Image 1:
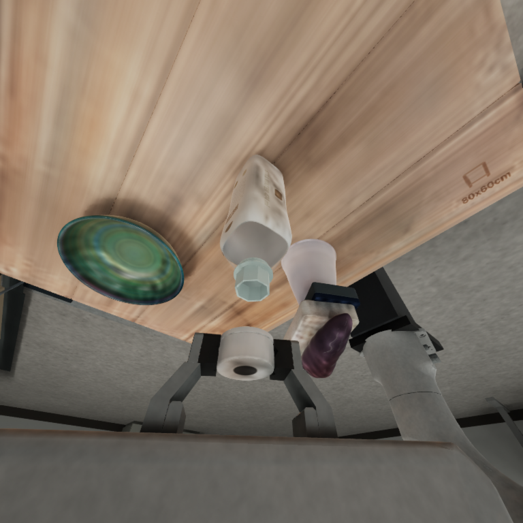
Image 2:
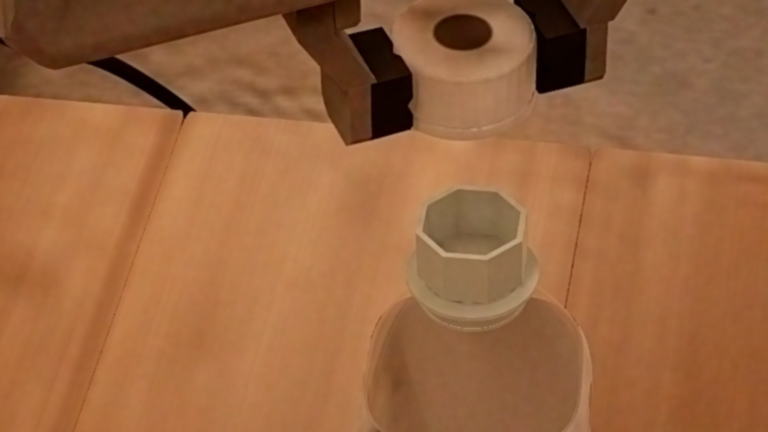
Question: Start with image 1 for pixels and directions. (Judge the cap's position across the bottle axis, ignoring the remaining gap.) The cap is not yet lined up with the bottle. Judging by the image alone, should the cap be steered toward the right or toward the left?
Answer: Toward the right
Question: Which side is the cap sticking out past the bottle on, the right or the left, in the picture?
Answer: left
